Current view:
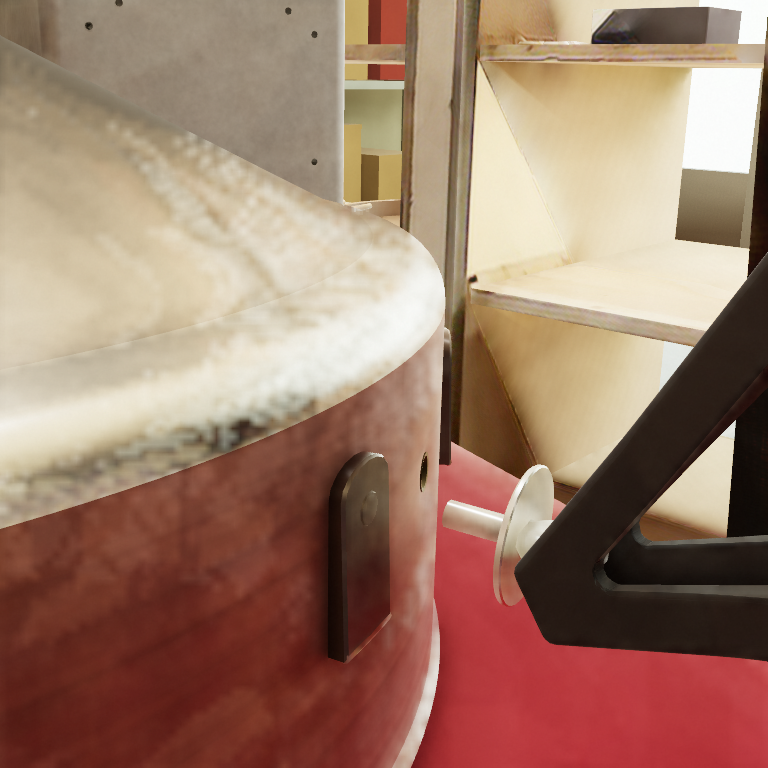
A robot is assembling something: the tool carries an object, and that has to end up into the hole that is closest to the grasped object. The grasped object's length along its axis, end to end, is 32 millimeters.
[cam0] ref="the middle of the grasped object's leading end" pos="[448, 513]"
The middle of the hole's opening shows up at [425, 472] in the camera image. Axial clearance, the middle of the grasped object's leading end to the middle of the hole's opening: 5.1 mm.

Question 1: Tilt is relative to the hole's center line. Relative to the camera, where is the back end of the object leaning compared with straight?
Toward the camera

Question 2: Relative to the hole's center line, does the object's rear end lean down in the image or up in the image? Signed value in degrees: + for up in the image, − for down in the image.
-9

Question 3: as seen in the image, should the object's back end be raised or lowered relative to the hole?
it should be raised.
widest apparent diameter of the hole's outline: 32 px
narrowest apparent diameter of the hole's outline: 5 px
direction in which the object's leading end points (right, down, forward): [-0.87, -0.20, 0.44]
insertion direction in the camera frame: [-0.98, -0.08, 0.20]
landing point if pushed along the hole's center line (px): [422, 510]
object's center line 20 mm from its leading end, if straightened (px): [551, 524]
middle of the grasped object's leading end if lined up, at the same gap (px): [451, 474]
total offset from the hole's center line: 7.7 mm
